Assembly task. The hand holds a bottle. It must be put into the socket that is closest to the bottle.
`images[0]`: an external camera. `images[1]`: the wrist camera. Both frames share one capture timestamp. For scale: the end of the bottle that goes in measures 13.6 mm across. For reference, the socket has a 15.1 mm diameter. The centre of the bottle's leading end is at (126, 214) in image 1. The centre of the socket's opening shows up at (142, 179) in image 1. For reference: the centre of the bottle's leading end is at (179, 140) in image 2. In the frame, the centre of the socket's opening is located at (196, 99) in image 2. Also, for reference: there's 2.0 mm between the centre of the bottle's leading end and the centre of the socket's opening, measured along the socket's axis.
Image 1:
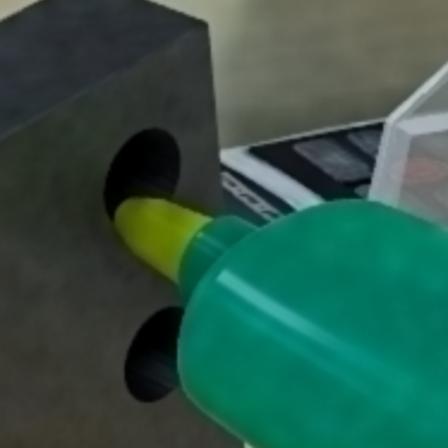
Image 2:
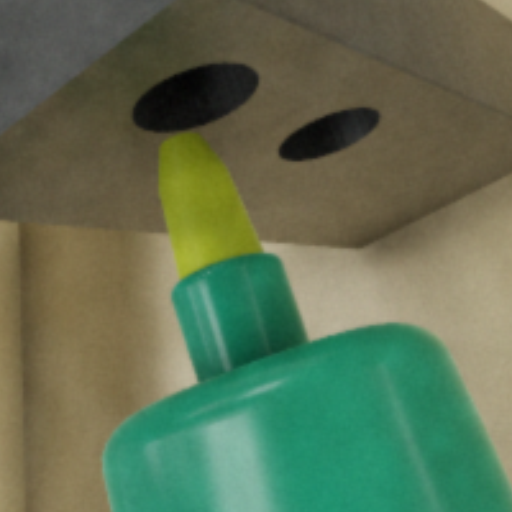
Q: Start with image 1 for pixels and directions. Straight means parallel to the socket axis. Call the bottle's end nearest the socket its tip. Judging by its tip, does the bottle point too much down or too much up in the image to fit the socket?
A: up

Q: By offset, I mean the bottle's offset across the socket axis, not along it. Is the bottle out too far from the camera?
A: No

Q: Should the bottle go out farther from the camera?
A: Yes

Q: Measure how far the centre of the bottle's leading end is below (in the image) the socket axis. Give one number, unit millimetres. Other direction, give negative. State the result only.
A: 5.4

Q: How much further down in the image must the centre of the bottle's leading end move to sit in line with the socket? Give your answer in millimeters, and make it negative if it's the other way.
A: -5.4
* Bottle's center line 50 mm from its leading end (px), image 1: (394, 359)
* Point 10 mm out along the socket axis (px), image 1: (194, 201)
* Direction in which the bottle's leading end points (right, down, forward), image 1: [-0.69, -0.39, 0.62]
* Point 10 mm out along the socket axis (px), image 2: (223, 178)
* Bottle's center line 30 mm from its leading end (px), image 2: (260, 381)
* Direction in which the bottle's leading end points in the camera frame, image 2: [-0.32, -0.94, 0.14]
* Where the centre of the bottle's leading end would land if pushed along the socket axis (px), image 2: (174, 125)
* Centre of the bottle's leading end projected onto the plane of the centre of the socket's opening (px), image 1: (116, 209)
